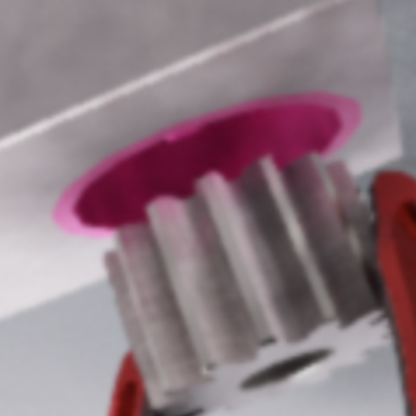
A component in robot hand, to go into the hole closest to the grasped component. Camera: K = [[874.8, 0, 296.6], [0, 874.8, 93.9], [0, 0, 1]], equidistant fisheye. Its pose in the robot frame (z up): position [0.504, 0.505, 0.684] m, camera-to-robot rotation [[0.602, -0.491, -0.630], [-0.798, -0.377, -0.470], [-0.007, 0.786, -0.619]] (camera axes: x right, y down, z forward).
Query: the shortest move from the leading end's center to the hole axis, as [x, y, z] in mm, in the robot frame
[2.1, 1.8, 0.9]

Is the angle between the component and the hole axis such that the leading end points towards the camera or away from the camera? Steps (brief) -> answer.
If it were straight, the component would be seen about 77° from end-on
It's seen about 69° from end-on
Its back end leans 77 - 69 = 8° towards the camera, so its leading end points away from the camera
So: Away

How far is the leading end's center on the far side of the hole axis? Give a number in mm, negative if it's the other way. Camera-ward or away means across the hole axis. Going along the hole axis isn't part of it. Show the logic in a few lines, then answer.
Leading end at (230, 223), hole at (210, 172)
Gap along the axis ≈ 8.1 mm
Pushed straight in, it lands at (213, 177)
Its miss has a component of 5.3 px away from the camera
Scale that way ≈ 1.78 px/mm
Offset = 5.3 / 1.78 = 3.0 mm
So: 3.0

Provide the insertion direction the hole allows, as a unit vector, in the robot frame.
[0.00, 0.46, -0.89]

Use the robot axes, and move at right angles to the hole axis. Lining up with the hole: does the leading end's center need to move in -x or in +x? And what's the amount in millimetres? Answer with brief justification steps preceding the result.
Move right ≈ -0.2 mm, along [0.65, -0.68, -0.35]
Move away from the camera ≈ -3.0 mm, along [-0.76, -0.58, -0.30]
x: -0.2 × 0.65 + -3.0 × -0.76 = 2.2 mm
So: +x, 2.2 mm

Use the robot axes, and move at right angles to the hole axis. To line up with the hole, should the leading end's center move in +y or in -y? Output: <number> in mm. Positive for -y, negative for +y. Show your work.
Move right ≈ -0.2 mm, along [0.65, -0.68, -0.35]
Move away from the camera ≈ -3.0 mm, along [-0.76, -0.58, -0.30]
y: -0.2 × -0.68 + -3.0 × -0.58 = 1.9 mm
So: -1.9

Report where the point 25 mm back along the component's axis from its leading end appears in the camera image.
(286, 366)

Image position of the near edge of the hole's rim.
(193, 126)

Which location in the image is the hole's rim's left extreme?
(77, 220)

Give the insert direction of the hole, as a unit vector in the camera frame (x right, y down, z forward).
[-0.36, -0.87, 0.33]

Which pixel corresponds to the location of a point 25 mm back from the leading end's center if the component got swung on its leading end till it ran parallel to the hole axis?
(285, 369)

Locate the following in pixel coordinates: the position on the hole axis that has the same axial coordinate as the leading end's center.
(227, 219)

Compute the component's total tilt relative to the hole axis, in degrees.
8°
